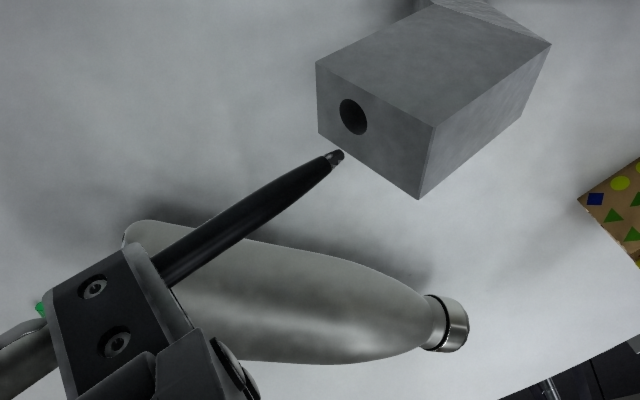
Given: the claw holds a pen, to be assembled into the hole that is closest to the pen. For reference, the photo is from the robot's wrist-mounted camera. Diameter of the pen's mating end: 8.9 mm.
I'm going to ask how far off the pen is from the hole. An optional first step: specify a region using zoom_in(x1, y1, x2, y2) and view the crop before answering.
zoom_in(230, 30, 420, 220)
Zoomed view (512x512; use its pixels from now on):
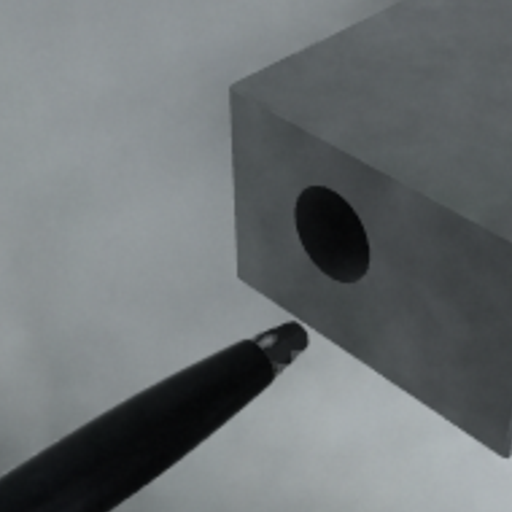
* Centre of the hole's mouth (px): (331, 235)
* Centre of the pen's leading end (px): (300, 332)
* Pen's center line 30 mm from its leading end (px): (86, 474)
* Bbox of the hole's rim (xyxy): [294, 185, 369, 283]
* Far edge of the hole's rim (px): (306, 252)
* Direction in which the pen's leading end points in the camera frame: [0.74, -0.52, 0.42]
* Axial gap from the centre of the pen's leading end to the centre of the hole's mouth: 11 mm
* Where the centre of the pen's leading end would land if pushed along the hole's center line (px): (367, 289)
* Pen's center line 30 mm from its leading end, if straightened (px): (86, 472)
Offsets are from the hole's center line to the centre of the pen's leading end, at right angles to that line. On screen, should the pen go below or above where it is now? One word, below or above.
above
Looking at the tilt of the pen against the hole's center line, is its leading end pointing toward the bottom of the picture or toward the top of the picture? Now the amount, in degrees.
Up, 0.4°
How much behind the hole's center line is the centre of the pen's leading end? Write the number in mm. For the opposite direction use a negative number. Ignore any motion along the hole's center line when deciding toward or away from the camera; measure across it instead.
-1
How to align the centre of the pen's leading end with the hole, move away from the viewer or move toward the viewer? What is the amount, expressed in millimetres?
Away, 1 mm
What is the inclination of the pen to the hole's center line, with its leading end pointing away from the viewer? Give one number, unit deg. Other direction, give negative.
-0.7
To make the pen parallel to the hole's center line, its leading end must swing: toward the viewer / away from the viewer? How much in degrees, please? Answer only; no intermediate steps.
Away, 0.7°
